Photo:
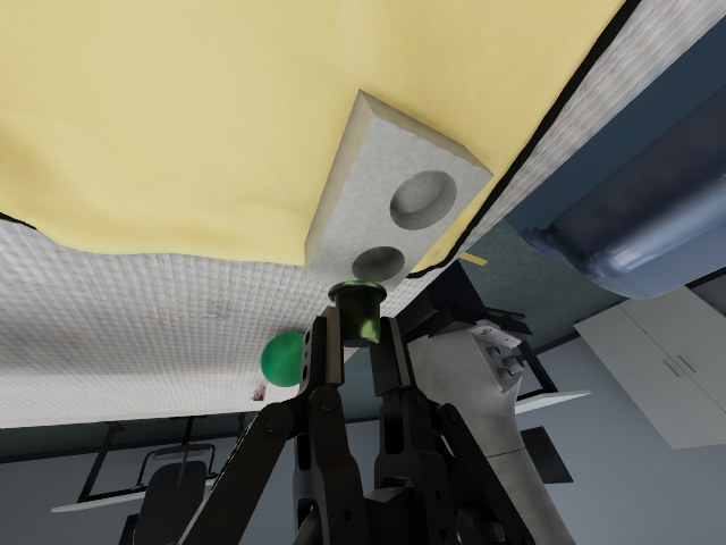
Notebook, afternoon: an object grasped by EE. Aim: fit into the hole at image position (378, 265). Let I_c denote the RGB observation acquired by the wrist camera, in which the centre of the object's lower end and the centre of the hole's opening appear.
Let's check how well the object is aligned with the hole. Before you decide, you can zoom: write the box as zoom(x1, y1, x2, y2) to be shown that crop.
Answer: zoom(230, 170, 430, 370)
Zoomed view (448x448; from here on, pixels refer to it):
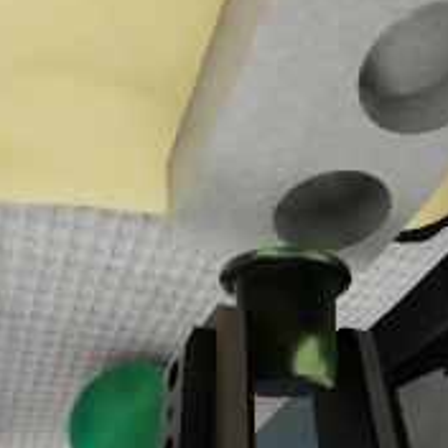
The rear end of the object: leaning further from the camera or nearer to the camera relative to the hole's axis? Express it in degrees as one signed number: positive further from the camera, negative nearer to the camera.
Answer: 8
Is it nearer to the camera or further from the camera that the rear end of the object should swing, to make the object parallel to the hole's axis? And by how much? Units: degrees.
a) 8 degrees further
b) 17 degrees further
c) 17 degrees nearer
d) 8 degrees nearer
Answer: d
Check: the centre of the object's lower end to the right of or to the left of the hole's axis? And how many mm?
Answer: 16.8 mm left
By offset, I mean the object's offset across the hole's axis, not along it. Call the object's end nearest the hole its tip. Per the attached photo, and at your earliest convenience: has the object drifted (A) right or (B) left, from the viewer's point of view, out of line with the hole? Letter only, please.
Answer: B
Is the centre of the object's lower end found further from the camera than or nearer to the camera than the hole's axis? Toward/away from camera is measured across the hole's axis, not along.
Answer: Nearer
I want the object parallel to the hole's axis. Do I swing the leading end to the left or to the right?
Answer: Left
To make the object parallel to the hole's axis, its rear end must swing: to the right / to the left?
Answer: Right
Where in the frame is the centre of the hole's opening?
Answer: (332, 214)
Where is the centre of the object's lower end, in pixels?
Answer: (285, 277)
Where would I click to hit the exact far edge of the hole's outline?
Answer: (338, 249)
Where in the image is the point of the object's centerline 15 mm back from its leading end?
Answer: (286, 332)
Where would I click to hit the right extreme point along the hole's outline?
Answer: (391, 200)
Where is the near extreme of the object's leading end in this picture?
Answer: (272, 246)
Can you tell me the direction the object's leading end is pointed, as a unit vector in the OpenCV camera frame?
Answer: [-0.02, -0.86, 0.51]
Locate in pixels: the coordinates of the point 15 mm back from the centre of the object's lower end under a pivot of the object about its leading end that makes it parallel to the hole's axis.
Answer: (294, 327)
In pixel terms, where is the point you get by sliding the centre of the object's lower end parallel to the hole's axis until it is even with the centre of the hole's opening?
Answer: (273, 208)
